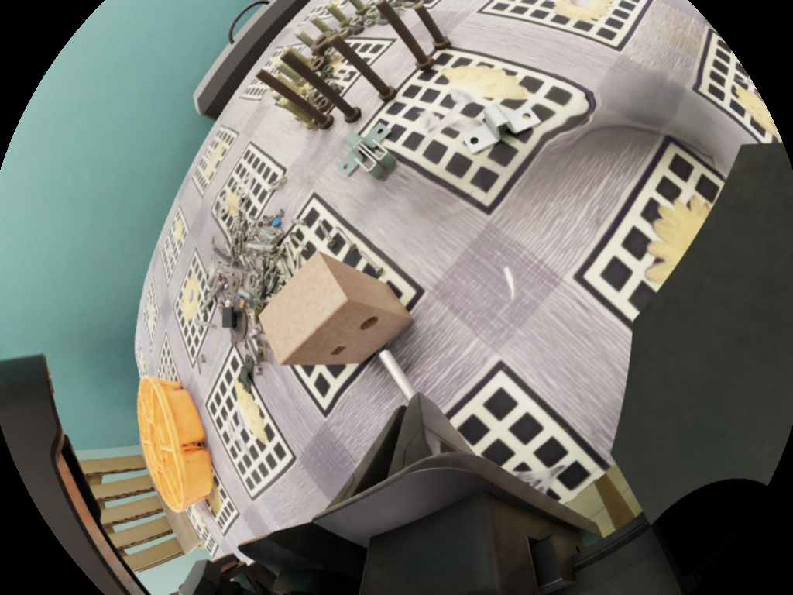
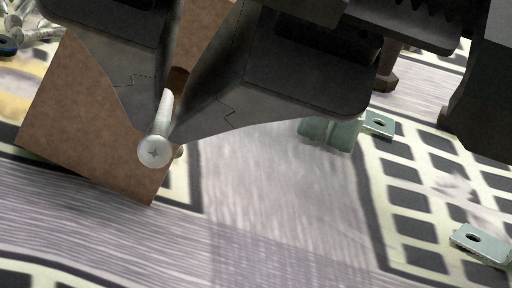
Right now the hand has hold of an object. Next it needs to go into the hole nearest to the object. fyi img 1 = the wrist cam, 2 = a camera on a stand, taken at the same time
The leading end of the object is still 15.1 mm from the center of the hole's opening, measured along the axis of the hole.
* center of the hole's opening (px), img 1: (369, 323)
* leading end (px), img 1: (383, 352)
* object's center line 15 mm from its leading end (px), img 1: (401, 380)
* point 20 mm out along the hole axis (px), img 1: (392, 359)
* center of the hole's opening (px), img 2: (176, 82)
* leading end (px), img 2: (163, 96)
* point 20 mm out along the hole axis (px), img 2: (167, 108)
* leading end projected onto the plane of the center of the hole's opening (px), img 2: (170, 77)
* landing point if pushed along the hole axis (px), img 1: (365, 325)

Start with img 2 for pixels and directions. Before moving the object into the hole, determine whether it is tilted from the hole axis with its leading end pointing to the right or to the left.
left

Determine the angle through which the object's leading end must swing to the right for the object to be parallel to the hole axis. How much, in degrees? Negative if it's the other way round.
3

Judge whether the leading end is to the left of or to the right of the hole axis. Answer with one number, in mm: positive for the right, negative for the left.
-1.9

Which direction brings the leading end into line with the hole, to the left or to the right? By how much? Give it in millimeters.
1.9 mm right

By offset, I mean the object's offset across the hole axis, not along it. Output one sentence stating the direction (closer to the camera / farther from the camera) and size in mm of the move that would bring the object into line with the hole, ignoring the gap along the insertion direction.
Move it 0.9 mm farther from the camera.

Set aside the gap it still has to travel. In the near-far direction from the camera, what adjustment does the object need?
Move it farther from the camera.

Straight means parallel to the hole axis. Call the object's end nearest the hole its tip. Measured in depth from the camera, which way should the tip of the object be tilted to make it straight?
Toward the camera
